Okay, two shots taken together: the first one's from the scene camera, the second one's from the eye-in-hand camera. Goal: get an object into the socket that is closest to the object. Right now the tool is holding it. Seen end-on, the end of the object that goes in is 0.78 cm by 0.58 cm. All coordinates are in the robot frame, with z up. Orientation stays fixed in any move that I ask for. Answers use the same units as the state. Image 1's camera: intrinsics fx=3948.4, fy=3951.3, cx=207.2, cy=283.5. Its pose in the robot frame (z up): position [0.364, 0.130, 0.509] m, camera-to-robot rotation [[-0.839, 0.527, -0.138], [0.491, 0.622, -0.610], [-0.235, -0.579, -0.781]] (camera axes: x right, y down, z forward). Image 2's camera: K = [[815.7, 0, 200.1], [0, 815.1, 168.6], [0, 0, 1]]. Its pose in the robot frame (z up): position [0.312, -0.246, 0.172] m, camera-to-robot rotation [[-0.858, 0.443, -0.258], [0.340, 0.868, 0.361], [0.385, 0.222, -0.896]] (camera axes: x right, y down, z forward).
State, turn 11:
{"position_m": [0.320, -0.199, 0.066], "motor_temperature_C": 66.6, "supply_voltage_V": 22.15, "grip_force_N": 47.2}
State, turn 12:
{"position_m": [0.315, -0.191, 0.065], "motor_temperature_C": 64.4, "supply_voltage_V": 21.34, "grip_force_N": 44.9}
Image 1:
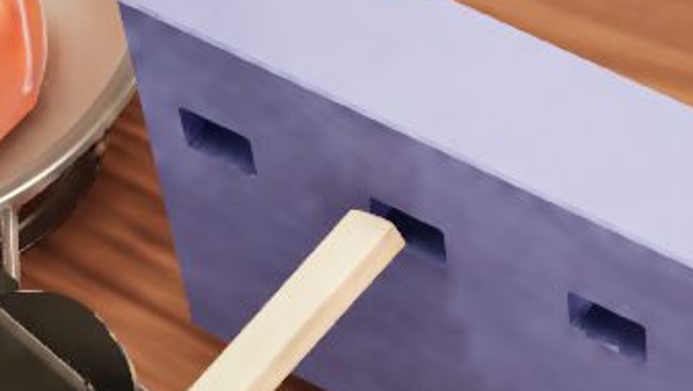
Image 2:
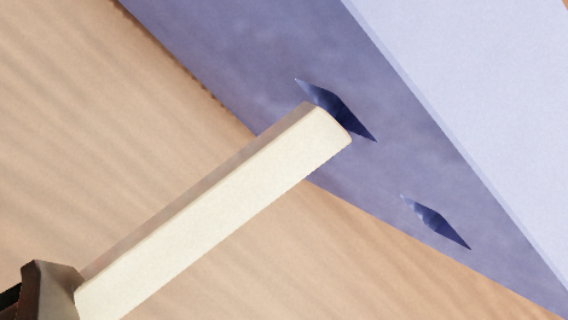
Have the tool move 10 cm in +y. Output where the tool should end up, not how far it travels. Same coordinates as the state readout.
[0.315, -0.091, 0.065]
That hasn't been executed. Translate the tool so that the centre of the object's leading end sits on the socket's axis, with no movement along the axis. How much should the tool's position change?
[-0.001, 0.002, -0.004]
